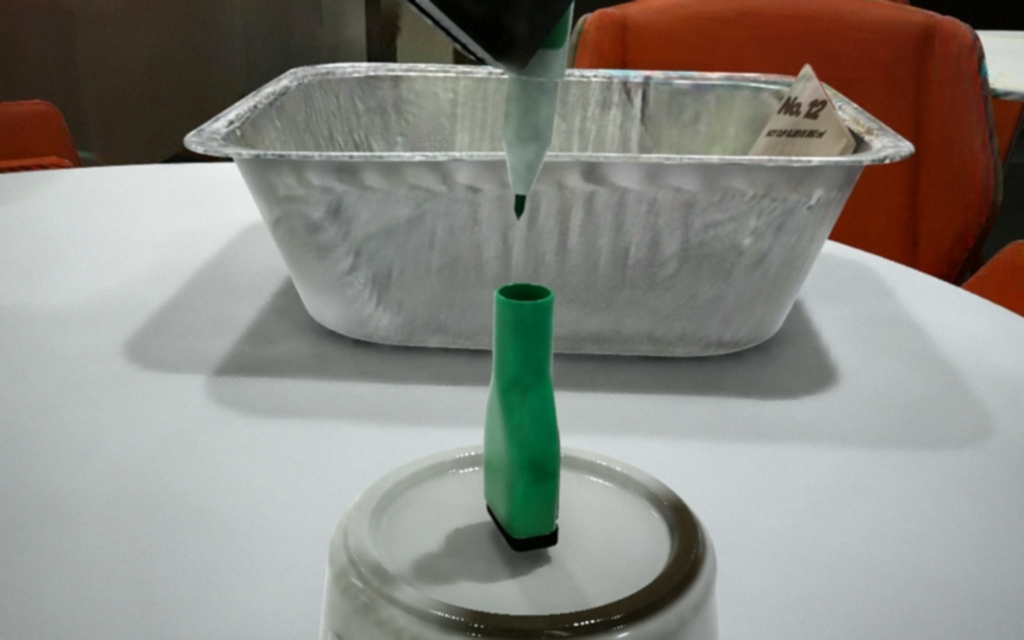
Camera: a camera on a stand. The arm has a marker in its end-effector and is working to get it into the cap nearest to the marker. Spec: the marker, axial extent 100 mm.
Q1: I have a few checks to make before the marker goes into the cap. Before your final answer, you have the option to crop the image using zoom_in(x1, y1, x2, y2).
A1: zoom_in(370, 10, 700, 340)
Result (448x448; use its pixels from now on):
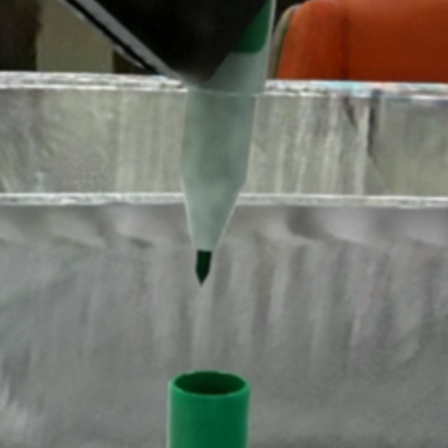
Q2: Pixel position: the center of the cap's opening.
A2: (209, 383)
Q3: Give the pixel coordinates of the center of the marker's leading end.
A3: (200, 287)
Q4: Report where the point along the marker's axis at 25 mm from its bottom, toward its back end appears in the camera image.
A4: (222, 87)
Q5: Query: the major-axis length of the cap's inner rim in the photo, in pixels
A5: 71 px
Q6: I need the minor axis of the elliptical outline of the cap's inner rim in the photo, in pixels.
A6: 24 px
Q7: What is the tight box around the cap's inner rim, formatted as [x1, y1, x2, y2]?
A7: [174, 371, 245, 395]
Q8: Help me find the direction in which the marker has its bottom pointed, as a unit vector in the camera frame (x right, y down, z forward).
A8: [-0.11, 0.94, 0.31]
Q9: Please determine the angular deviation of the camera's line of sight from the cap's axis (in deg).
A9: 70.6°
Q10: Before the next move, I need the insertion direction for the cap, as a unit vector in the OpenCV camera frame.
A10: [-0.02, 0.93, 0.35]
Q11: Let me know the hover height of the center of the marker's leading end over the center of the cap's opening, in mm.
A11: 13.3 mm
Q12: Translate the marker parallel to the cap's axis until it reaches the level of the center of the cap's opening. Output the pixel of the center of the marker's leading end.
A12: (198, 386)
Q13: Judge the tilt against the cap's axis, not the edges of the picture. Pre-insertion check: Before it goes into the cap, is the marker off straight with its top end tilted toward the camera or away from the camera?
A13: Its top end is tilted 2.6° away from the camera.
